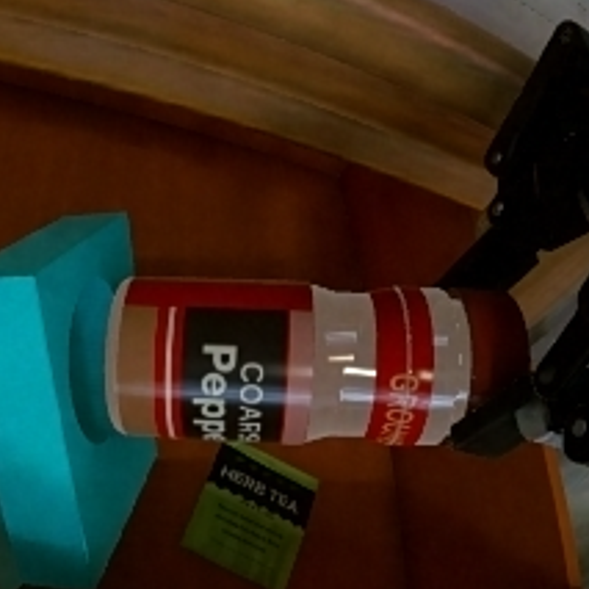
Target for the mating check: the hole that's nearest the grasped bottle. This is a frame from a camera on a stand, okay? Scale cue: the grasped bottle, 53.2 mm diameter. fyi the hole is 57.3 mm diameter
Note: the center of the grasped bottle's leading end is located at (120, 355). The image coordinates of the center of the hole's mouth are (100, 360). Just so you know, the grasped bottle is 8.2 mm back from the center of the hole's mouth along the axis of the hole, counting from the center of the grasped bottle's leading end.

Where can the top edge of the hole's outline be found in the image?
(99, 277)
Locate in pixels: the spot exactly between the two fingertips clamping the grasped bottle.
(456, 374)
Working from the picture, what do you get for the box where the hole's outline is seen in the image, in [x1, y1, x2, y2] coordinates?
[68, 277, 125, 444]
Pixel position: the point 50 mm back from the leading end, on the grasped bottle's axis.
(270, 361)
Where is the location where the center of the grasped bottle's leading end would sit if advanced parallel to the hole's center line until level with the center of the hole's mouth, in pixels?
(97, 355)
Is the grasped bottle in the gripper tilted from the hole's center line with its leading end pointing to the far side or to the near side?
Near side
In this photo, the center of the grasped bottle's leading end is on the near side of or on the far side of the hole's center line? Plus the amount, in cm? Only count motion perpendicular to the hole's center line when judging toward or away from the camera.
Unclear from this view: probably between 0.8 cm to the near side and 0.4 cm to the far side. I'd look again from closer, or from another side.
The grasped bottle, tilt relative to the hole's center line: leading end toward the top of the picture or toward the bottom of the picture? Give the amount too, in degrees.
Up, 3°
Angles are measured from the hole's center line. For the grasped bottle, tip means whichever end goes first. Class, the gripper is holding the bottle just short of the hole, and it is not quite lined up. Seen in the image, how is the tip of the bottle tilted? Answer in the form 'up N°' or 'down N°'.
up 3°
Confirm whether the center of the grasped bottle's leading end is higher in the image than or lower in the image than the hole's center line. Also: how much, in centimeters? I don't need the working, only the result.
Higher, 0.2 cm
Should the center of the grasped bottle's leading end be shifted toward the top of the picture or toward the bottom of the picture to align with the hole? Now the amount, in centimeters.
Down, 0.2 cm
